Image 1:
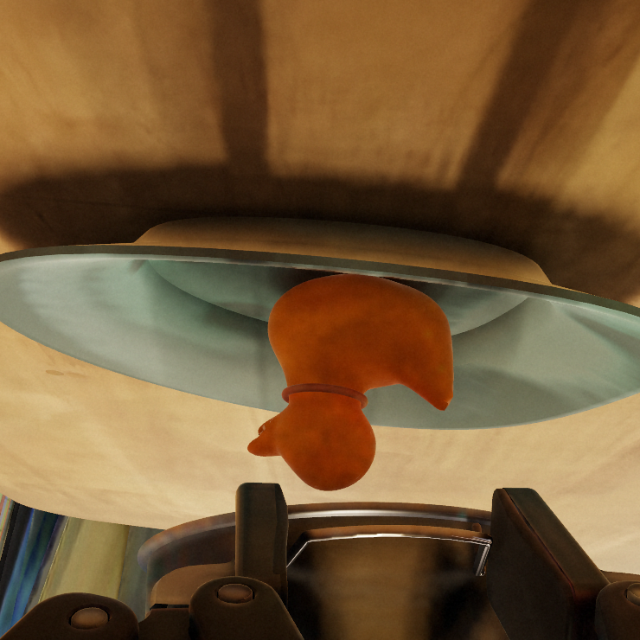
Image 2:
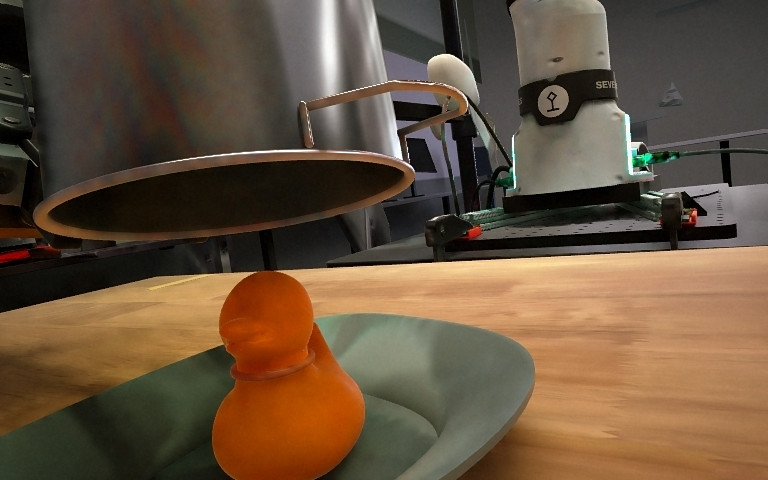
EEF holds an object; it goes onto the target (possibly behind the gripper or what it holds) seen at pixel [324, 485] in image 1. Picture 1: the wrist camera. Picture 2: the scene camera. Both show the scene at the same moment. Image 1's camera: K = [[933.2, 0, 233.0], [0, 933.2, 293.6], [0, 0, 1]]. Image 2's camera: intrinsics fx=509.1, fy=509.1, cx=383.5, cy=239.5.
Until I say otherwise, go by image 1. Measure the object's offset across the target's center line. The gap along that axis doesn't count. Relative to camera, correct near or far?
Far

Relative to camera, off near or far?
Near

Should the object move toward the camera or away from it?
away

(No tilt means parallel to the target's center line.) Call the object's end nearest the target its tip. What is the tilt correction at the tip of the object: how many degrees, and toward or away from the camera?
6.7° toward the camera

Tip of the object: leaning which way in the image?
Left

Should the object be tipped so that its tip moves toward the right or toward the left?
Its tip should move toward the right.

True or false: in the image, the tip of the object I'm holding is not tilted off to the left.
False

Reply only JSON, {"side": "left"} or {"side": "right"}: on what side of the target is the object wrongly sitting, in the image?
{"side": "right"}

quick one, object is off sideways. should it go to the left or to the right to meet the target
to the left
